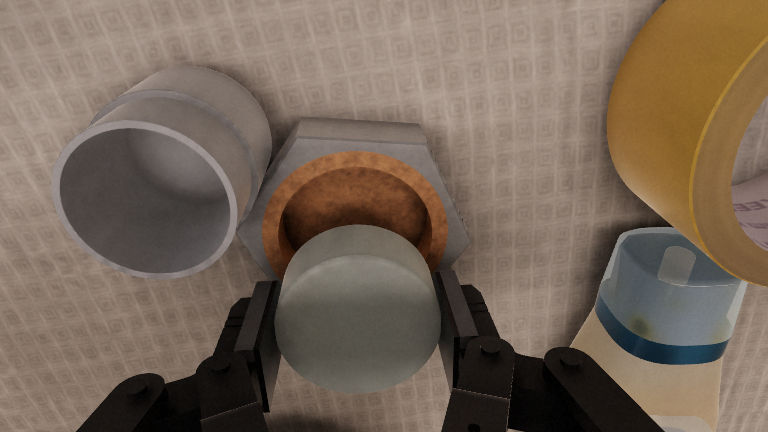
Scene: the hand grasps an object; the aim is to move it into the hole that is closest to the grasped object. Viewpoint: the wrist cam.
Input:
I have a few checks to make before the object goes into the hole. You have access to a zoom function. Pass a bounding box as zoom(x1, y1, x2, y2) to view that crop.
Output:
zoom(150, 40, 520, 410)
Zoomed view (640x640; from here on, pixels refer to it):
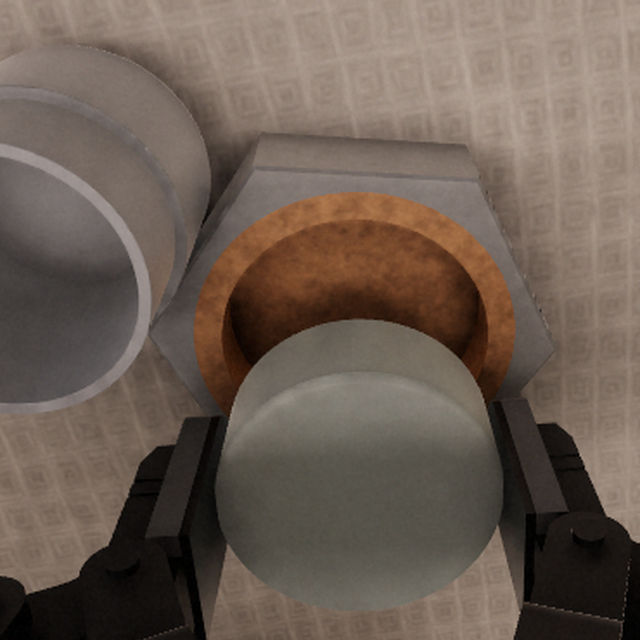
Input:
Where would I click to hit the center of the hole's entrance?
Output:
[356, 342]
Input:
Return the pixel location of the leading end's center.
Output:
[359, 434]
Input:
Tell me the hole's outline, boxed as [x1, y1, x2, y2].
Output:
[222, 219, 487, 449]
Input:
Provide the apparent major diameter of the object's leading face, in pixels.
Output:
258
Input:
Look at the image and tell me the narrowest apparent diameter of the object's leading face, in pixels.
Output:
218
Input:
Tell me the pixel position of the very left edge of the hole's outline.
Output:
[222, 346]
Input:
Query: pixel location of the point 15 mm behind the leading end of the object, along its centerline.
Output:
[360, 479]
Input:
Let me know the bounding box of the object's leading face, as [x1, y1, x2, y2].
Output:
[230, 319, 487, 537]
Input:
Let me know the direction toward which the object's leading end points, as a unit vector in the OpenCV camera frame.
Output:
[-0.06, -0.41, 0.91]
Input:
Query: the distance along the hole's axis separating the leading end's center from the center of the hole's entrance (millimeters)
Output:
8.3
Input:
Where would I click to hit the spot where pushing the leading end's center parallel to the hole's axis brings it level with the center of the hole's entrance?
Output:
[359, 410]
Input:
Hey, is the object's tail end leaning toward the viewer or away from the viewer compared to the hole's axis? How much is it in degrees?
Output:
4° toward
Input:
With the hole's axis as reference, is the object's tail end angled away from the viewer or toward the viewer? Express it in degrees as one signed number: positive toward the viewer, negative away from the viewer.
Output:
4
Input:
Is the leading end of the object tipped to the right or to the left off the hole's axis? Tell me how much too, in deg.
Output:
0°
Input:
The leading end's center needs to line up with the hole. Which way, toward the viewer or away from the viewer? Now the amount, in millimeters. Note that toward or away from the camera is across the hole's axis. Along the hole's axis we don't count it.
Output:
16.5 mm toward
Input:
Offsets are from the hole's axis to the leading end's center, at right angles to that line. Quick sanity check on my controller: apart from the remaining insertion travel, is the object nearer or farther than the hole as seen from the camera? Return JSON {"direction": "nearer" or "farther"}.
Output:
{"direction": "farther"}
